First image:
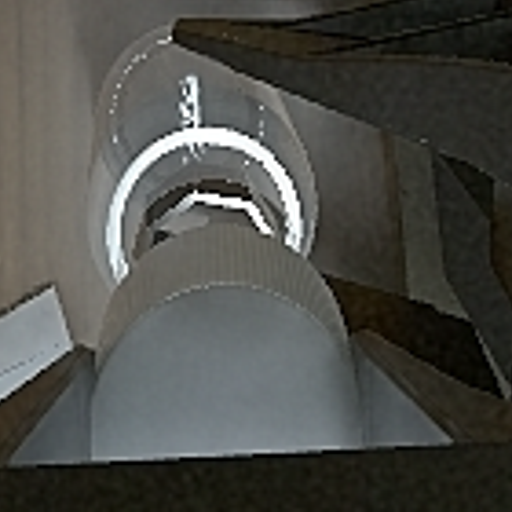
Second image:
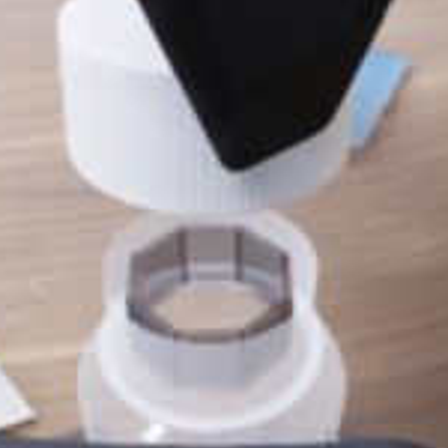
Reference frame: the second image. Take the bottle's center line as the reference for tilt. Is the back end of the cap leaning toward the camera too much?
No
